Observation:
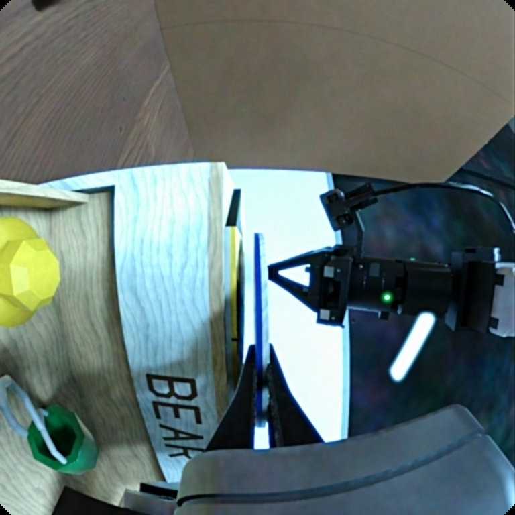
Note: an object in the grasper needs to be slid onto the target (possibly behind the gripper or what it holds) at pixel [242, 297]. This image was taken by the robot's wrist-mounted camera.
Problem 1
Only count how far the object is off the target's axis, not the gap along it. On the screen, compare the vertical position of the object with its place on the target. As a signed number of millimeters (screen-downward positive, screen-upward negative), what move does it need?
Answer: -25 mm
